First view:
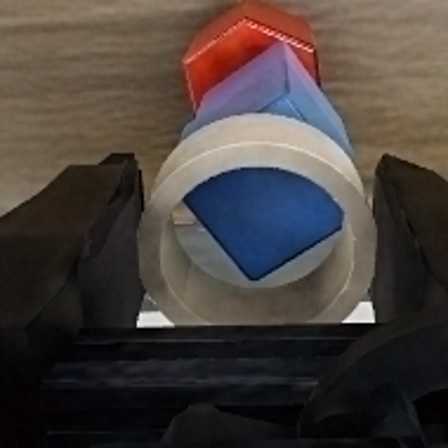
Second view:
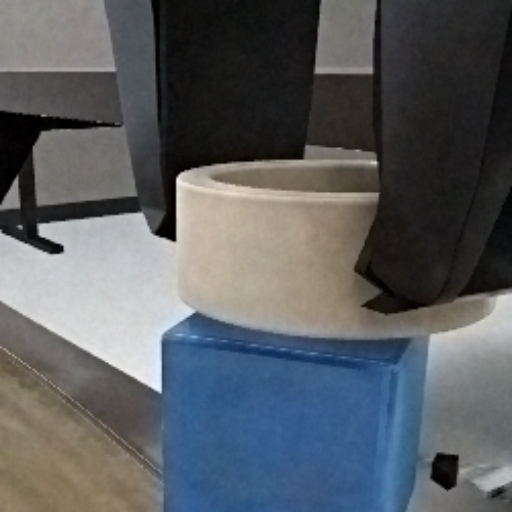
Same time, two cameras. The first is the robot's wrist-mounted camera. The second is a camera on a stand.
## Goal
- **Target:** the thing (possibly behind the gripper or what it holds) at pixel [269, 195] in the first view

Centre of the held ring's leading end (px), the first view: (258, 214)
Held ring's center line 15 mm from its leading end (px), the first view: (258, 255)
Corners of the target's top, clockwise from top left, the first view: (159, 178), (288, 91), (374, 212), (252, 288)
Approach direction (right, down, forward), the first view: [-0.04, -0.34, 0.94]
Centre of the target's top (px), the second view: (305, 313)
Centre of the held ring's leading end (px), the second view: (331, 293)
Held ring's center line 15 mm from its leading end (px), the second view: (337, 177)
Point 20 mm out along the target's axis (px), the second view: (312, 160)
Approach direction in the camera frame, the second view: [0.01, 0.94, 0.33]
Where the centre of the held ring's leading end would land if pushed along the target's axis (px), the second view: (330, 314)
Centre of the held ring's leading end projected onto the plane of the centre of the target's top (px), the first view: (259, 207)
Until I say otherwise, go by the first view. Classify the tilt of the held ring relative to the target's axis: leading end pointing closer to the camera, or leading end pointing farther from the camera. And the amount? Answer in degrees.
Closer, 0.6°
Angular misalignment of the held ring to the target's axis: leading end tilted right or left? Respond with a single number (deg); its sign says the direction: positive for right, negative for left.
-0.7
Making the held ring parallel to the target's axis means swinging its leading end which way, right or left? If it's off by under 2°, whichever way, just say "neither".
neither
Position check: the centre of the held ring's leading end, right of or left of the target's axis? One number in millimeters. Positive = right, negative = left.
-1.8
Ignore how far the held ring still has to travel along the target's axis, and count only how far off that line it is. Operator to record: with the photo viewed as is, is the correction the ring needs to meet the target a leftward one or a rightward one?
Rightward
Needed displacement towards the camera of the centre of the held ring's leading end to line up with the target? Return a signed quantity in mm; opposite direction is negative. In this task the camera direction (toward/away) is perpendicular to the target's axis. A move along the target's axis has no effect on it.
2.6
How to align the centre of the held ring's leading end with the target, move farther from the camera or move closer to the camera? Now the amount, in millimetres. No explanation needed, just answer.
Closer, 2.6 mm
